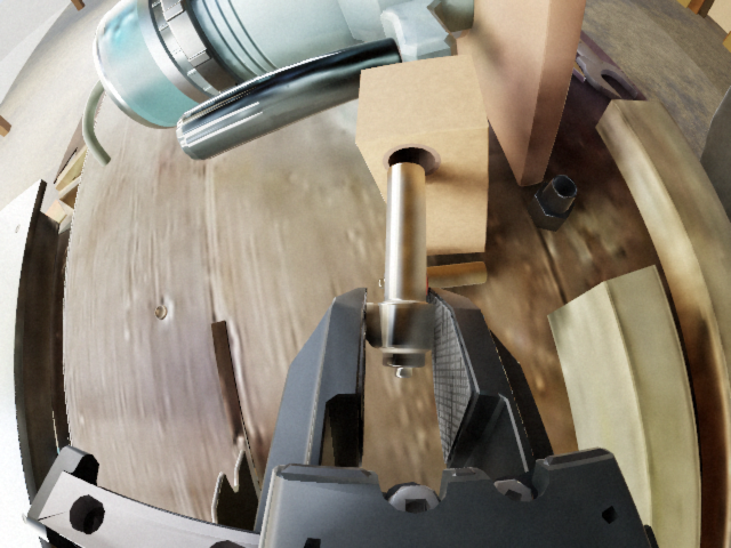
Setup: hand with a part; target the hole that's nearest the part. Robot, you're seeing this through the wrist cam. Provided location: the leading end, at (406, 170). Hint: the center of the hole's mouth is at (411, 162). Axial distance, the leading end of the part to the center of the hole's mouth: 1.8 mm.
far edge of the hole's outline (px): (412, 175)
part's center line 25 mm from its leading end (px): (405, 245)
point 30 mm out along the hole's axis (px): (413, 249)
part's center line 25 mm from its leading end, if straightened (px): (406, 242)
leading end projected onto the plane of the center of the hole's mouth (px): (405, 166)
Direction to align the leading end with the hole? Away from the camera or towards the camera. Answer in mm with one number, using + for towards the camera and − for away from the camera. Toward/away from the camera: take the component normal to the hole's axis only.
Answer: 2
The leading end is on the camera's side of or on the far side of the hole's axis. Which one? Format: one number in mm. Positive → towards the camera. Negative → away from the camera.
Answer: -2
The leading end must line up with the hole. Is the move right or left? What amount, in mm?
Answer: 2 mm right
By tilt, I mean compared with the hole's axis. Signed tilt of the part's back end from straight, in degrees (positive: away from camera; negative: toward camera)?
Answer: +6°
